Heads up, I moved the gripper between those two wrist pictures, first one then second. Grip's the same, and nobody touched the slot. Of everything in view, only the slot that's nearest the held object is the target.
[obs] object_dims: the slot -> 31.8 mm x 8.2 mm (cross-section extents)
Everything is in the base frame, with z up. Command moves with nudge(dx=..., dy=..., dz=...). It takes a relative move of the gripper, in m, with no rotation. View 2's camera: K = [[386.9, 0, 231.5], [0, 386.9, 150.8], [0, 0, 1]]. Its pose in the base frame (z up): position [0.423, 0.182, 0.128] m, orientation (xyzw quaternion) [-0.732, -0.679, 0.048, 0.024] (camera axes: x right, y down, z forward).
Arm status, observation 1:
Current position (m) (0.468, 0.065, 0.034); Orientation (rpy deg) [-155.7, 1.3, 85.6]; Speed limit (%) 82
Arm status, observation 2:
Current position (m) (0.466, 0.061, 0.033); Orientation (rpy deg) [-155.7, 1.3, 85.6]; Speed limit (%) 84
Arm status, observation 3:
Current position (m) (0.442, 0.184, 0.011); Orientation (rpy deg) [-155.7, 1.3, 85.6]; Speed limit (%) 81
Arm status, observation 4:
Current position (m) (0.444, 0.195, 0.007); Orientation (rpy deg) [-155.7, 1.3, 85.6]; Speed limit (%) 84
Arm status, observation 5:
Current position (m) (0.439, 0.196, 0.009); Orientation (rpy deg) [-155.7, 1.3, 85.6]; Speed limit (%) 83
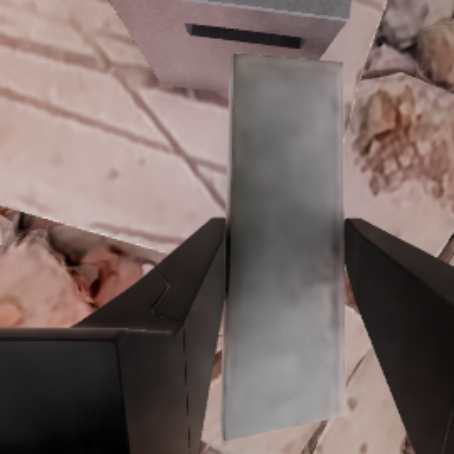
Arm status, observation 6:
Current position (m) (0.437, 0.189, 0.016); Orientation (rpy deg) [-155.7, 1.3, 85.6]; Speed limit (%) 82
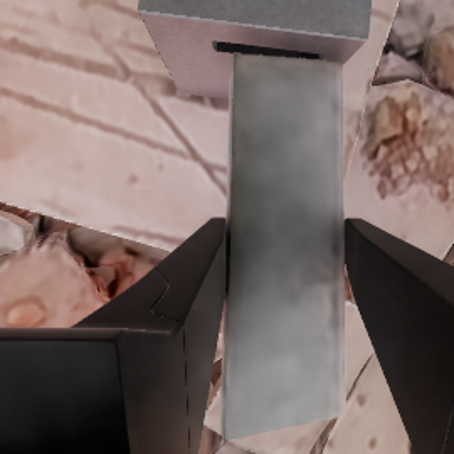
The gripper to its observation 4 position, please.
nudge(dx=0.007, dy=0.006, dz=-0.009)
